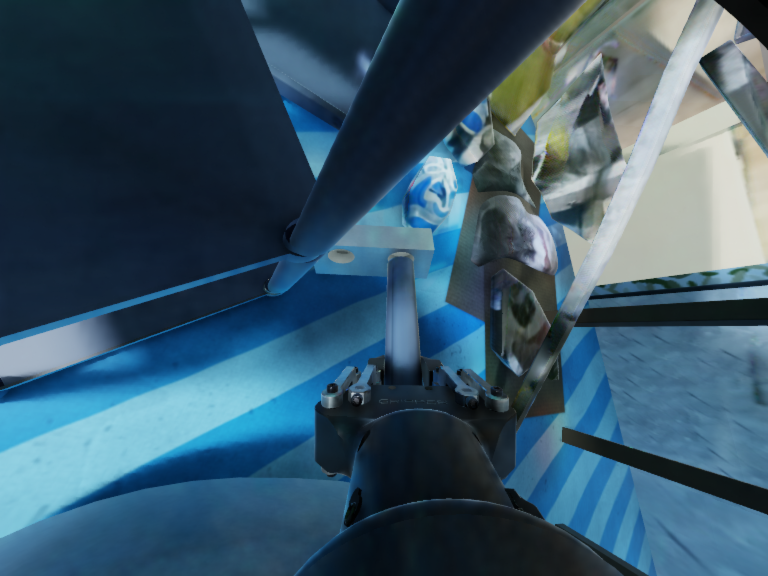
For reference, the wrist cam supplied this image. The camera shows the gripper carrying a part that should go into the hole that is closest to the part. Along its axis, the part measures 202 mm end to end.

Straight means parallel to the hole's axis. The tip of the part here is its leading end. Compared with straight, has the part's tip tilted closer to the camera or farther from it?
Farther from the camera.
